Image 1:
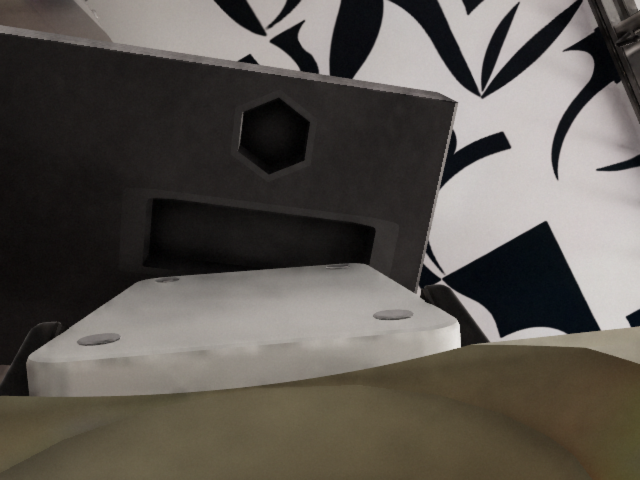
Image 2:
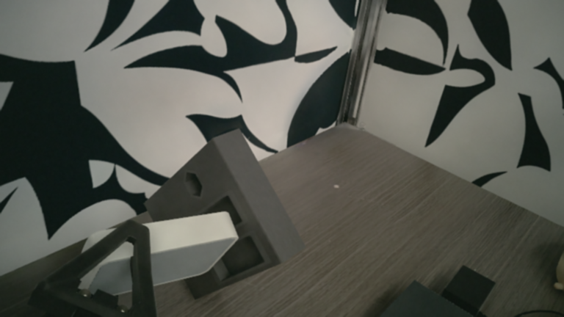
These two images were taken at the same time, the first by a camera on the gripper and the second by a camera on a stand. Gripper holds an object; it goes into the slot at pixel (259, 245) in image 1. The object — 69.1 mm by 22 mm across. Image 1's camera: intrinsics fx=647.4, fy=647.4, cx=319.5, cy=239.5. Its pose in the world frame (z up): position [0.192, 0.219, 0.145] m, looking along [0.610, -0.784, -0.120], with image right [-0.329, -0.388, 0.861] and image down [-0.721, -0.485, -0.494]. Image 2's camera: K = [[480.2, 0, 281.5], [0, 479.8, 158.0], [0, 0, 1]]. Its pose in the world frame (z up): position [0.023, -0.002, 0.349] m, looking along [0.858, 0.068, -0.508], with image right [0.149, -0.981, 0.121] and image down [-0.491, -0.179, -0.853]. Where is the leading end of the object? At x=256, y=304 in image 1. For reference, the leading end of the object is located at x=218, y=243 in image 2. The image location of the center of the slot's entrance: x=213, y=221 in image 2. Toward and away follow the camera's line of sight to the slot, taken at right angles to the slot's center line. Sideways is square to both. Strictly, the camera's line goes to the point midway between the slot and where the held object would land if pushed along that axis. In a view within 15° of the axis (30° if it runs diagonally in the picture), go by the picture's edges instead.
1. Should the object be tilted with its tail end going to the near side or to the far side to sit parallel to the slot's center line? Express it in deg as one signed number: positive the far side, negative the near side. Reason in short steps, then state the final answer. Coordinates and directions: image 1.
Leading end at x=256, y=304
50 mm back along its center line: x=255, y=339
If it were straight, that would be at x=248, y=394
The difference has a component of 51.1 px to the near side
At about 3.77 px/mm, that's 51.1 / 3.77 = 13.6 mm
Its tail end leans asin(13.6 / 50) = 16° that way, so its leading end points to the far side
Answer: 16

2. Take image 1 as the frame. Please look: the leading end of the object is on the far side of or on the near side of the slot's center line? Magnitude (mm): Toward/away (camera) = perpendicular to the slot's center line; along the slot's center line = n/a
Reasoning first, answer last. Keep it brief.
Image 1: leading end at x=256, y=304, slot at x=259, y=245
Image 2: leading end at x=218, y=243, slot at x=213, y=221
Let g be the gap along the axis, d the offset away from image 1's camera, and s the offset to the right in image 1
s ≈ 0.6 mm
In image 1 it looks 18.0 mm out along the axis: 0.34 g + 0.94 d = 18.0
In image 2 it looks 4.3 mm out along the axis: 0.85 g - 0.05 d - 0.53 s = 4.3
Solving: g = 6.4 mm, d = 16.8 mm
Answer: far side, 16.8 mm

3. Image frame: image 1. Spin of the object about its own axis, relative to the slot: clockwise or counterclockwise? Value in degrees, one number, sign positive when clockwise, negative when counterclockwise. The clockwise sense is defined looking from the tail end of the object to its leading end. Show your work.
Across its leading end, its midline runs from x=154, y=312 to x=355, y=296
Matched to the slot, that would run from x=154, y=292 to x=355, y=315
So it's rolled about 11° counterclockwise
Answer: -11
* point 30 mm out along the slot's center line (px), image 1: x=256, y=284
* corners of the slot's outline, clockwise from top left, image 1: x=147, y=195, x=376, y=225, x=364, y=292, x=142, y=266
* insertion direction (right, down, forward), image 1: [-0.06, -0.33, 0.94]
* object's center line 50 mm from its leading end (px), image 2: x=158, y=255
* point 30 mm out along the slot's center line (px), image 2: x=183, y=237
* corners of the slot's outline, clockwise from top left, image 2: x=188, y=222, x=227, y=194, x=242, y=221, x=201, y=245
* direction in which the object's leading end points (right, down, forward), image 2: [0.78, -0.06, 0.62]
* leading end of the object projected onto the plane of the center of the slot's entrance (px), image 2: x=224, y=239
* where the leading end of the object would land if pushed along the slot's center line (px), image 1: x=257, y=295
